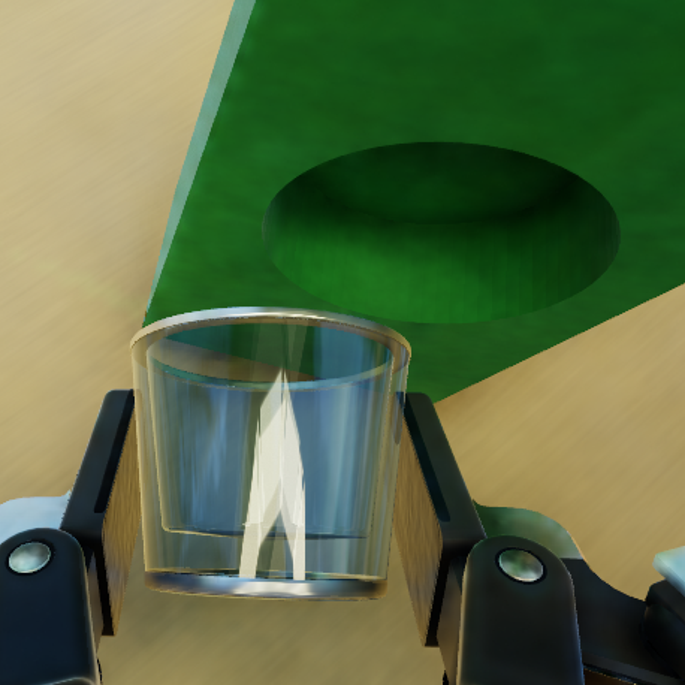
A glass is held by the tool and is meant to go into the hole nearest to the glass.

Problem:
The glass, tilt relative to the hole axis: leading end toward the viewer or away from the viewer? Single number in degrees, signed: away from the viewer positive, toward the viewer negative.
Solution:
-6
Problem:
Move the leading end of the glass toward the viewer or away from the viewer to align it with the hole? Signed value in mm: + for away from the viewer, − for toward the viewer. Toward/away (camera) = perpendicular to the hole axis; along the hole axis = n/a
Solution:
-16.5
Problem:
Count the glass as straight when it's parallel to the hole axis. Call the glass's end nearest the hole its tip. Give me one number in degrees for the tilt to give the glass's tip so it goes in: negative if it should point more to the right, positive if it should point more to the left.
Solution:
-7°
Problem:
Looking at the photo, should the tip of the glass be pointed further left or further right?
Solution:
It should be pointed further right.
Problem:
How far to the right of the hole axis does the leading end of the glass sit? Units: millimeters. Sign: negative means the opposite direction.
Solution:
-24.3
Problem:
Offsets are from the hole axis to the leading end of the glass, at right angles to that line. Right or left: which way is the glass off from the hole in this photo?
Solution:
It's off to the left.
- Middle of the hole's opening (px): [427, 251]
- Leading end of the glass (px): [268, 352]
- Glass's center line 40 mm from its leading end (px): [264, 590]
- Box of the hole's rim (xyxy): [261, 142, 619, 323]
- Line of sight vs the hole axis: 59 degrees
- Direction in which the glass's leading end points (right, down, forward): [0.03, -0.95, 0.30]
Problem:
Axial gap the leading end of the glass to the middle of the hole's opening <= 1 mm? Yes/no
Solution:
No
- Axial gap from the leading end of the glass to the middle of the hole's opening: 14.1 mm
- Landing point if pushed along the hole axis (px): [280, 283]
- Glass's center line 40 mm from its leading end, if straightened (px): [230, 586]
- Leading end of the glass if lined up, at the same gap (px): [421, 332]
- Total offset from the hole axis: 29.4 mm
